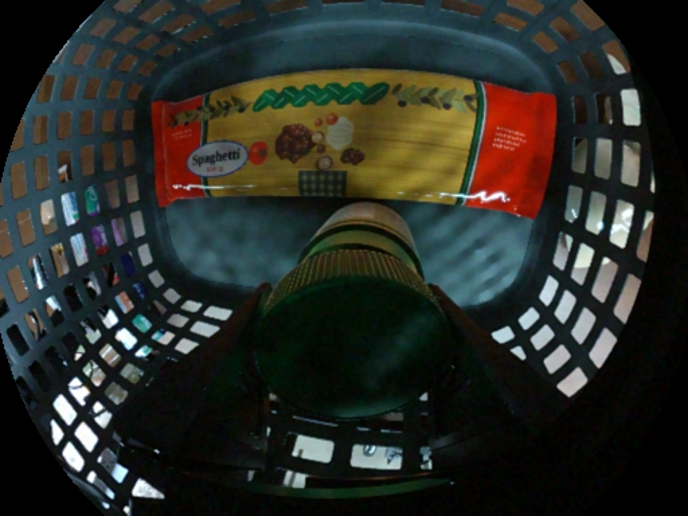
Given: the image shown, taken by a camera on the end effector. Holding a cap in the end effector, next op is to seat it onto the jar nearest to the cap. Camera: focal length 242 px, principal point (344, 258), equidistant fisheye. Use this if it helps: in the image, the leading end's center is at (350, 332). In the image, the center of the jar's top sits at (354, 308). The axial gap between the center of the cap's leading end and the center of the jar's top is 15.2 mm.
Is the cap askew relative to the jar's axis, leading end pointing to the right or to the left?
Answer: Left
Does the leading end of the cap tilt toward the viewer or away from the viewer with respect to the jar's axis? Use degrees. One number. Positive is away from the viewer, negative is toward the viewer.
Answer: 4
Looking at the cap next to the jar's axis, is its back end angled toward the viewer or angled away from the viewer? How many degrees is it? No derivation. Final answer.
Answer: 4° toward
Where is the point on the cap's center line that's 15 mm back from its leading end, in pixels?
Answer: (352, 359)
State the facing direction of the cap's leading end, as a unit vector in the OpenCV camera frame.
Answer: [-0.02, -0.36, 0.93]
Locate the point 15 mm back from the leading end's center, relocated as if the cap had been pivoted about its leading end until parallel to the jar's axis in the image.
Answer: (345, 360)
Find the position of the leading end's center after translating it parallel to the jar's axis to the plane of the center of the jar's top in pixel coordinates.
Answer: (355, 310)
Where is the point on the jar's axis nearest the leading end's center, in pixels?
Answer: (349, 330)
